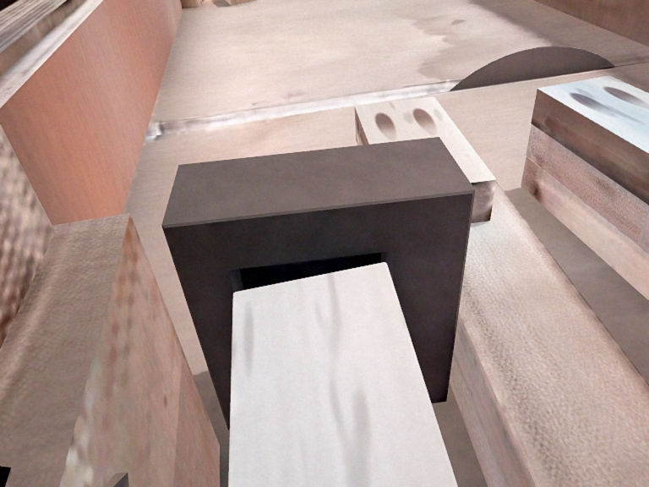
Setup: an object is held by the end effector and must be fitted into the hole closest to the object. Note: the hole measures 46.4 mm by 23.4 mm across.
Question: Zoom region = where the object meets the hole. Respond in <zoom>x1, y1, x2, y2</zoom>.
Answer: <zoom>180, 127, 540, 487</zoom>
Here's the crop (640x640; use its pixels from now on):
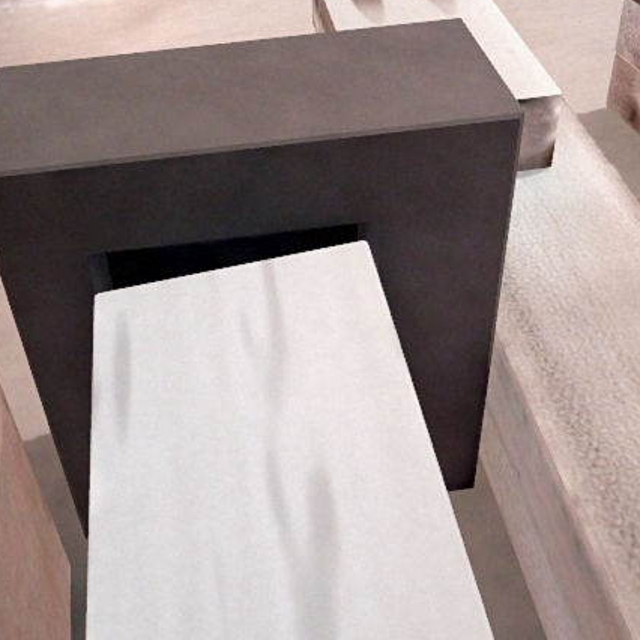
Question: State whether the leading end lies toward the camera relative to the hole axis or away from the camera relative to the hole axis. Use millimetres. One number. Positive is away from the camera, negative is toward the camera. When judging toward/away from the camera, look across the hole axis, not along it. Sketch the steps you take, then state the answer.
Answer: Leading end at (240, 308), hole at (239, 292)
Gap along the axis ≈ 3.9 mm
Pushed straight in, it lands at (238, 292)
Its miss has a component of 0.5 px toward the camera
Scale that way ≈ 4.49 px/mm
Offset = 0.5 / 4.49 = 0.1 mm
Final answer: -0.1
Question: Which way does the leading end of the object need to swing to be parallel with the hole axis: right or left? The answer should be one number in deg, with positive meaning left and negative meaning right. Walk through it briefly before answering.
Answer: Leading end at (240, 308)
30 mm back along its center line: (264, 470)
If it were straight, that would be at (260, 461)
The difference has a component of 3.1 px right
At about 7.41 px/mm, that's 3.1 / 7.41 = 0.4 mm
Its back end leans asin(0.4 / 30) = 1° that way, so its leading end points left
Final answer: -1
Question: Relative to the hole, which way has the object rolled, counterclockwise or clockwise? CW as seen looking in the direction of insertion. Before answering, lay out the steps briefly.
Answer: Across its leading end, its midline runs from (110, 334) to (371, 282)
Matched to the hole, that would run from (107, 325) to (371, 291)
So it's rolled about 6° counterclockwise
Final answer: Counterclockwise
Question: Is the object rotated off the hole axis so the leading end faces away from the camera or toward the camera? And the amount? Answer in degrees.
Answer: Toward, 4°
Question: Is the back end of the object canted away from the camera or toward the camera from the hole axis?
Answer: Away
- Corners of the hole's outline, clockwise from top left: (86, 254), (379, 220), (377, 326), (111, 358)
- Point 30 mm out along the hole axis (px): (258, 438)
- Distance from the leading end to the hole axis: 0.2 mm
